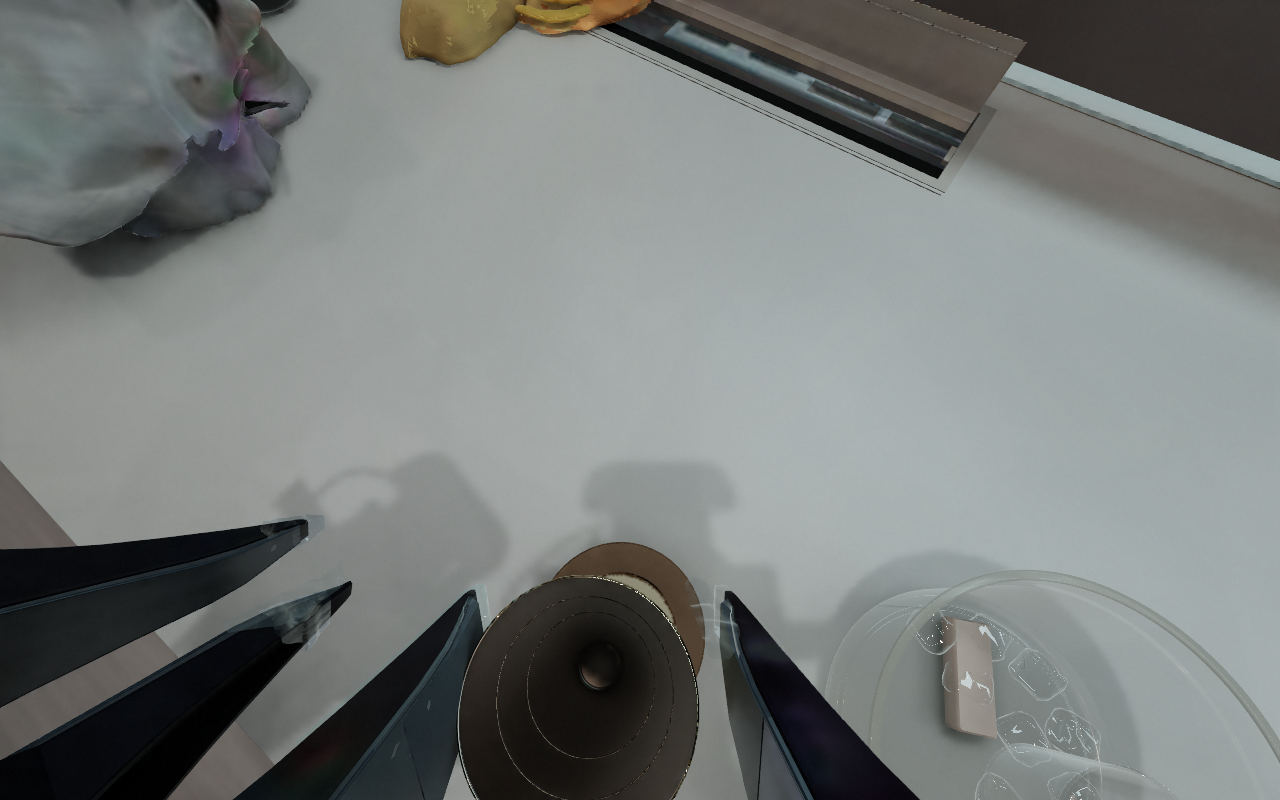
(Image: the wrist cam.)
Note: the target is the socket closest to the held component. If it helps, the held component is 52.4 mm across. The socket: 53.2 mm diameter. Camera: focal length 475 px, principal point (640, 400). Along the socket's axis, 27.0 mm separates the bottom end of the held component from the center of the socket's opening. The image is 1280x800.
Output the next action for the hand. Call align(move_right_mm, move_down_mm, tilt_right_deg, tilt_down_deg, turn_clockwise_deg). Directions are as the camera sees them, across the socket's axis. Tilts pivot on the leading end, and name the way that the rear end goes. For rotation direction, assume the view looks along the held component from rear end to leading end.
align(-0.3, -0.8, -1, 0, 0)
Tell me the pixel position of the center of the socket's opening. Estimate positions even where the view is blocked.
(619, 631)
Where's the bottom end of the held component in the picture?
(616, 638)
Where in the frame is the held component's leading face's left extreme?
(554, 638)
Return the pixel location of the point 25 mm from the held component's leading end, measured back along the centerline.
(612, 644)
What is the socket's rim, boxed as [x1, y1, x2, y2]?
[563, 571, 674, 695]
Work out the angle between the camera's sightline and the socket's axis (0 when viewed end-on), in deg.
5
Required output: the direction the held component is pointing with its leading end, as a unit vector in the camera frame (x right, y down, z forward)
[0.01, 0.37, 0.93]
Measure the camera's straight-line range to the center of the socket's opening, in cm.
25.2 cm
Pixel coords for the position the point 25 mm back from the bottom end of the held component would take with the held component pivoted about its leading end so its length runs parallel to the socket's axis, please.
(611, 645)
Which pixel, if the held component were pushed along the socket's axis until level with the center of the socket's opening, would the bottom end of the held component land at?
(619, 632)
